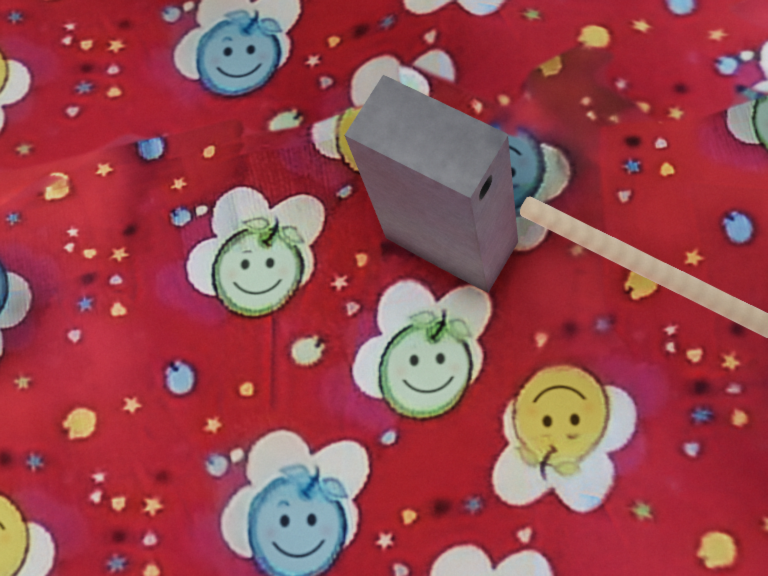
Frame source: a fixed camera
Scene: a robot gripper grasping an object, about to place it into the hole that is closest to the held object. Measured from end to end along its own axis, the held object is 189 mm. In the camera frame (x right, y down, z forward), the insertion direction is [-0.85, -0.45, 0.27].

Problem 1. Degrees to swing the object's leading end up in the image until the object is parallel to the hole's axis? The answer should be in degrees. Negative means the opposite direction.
0
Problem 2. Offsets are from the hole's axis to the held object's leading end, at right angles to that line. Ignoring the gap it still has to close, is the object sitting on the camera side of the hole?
No
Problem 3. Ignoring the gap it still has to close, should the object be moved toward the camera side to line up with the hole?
Yes
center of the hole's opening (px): (485, 187)
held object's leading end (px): (523, 205)
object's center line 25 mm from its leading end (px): (620, 253)
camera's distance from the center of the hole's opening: 27.5 cm
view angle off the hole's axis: 76 deg
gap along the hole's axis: 9.4 mm
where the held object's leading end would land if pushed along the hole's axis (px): (488, 187)
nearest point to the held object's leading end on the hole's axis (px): (521, 205)
